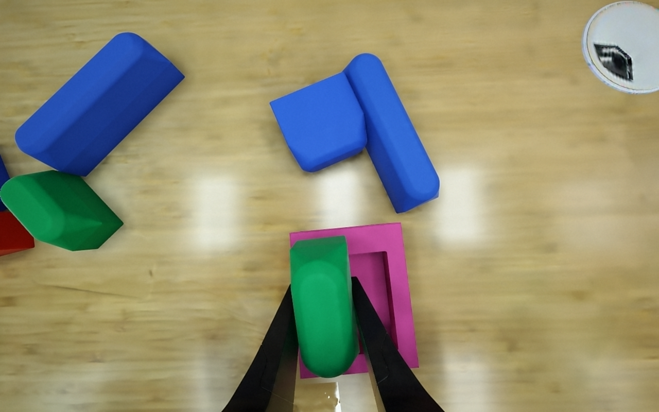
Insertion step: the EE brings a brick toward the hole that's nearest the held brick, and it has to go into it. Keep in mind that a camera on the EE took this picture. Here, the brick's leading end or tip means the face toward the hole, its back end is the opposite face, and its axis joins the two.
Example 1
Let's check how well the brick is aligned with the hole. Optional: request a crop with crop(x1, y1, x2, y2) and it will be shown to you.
crop(230, 172, 470, 412)
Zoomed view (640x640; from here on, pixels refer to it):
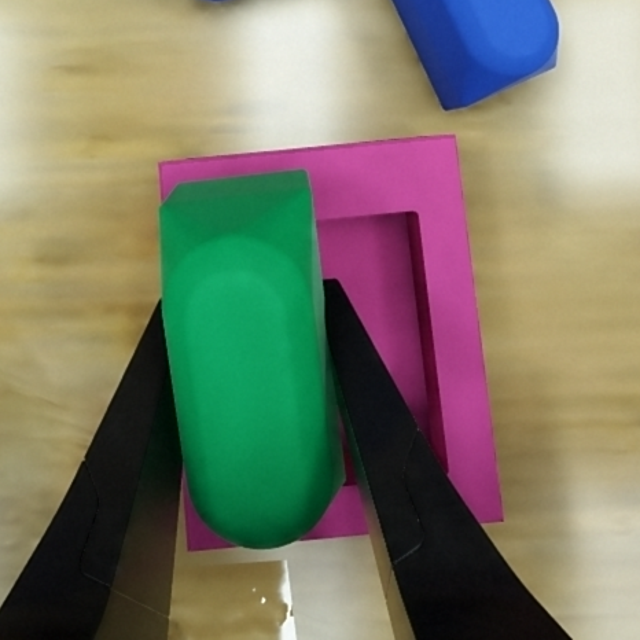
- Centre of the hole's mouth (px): [367, 346]
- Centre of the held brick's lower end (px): [257, 306]
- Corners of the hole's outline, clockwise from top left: [289, 222], [418, 210], [449, 476], [315, 489]
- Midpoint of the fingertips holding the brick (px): [244, 298]
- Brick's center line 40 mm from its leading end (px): [246, 411]
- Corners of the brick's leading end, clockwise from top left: [174, 183], [307, 167], [338, 426], [209, 438]
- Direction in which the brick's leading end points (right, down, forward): [0.03, -0.08, 1.00]
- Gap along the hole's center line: 12 mm
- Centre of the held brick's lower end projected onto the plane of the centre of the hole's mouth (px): [258, 293]

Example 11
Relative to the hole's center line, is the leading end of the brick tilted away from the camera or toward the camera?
Toward

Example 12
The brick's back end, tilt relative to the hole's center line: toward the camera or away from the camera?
Away

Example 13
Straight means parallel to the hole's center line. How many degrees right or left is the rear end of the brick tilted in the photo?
4° left.

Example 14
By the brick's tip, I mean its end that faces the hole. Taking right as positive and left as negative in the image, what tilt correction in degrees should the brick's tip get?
-4°

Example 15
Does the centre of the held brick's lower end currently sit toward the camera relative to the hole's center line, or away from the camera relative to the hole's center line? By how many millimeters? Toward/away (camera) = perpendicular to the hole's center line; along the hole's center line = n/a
Toward, 20 mm

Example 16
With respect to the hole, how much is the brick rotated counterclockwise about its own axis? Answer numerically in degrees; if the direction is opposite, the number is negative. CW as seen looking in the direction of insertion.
1
